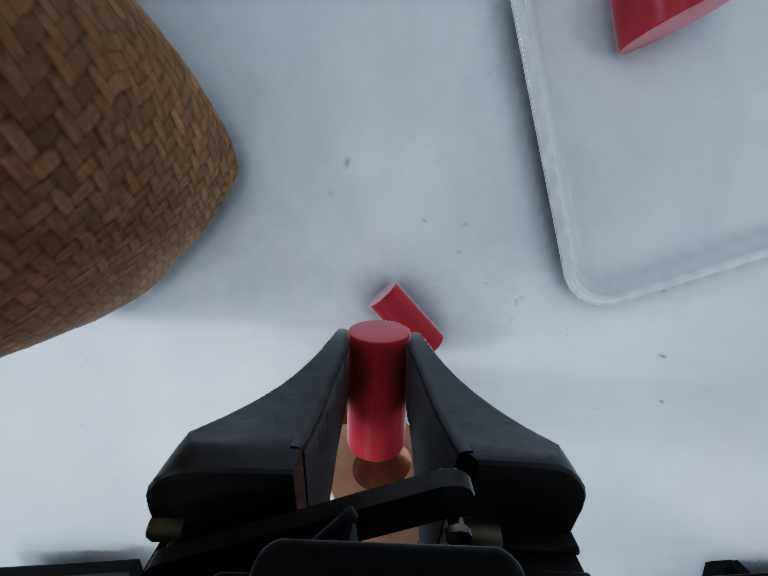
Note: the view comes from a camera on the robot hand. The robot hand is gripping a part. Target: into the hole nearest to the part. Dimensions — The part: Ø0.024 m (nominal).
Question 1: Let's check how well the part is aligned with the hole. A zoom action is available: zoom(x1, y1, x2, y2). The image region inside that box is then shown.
zoom(190, 266, 500, 576)
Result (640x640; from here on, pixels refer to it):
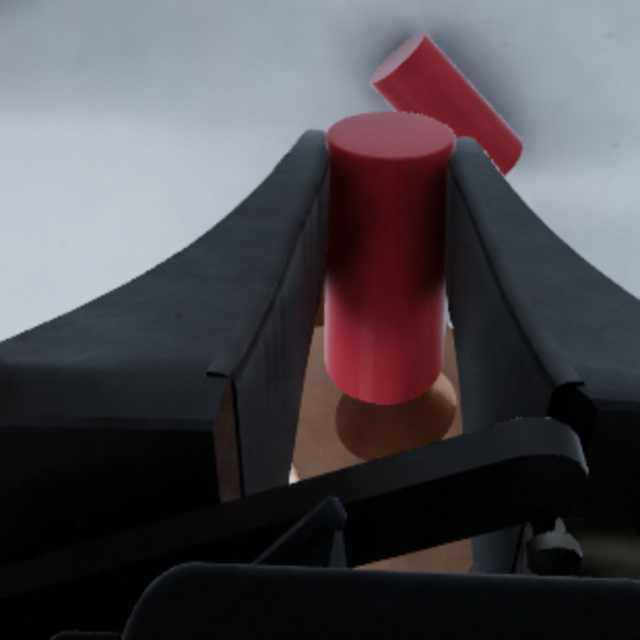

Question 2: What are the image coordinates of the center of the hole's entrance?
[395, 407]

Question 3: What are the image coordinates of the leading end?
[384, 357]

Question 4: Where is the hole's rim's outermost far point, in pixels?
[387, 363]

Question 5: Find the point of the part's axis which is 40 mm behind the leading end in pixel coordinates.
[389, 177]

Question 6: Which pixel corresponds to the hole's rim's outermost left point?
[335, 423]

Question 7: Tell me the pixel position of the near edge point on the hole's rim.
[406, 461]

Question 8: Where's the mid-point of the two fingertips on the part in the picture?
[389, 176]

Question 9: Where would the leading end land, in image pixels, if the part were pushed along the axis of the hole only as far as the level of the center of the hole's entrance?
[395, 414]

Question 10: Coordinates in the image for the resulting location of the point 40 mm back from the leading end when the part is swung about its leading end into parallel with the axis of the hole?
[350, 179]

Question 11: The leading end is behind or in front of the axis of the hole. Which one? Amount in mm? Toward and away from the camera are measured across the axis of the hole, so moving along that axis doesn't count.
In front, 1.7 mm

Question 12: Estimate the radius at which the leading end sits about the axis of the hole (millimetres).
1.8 mm
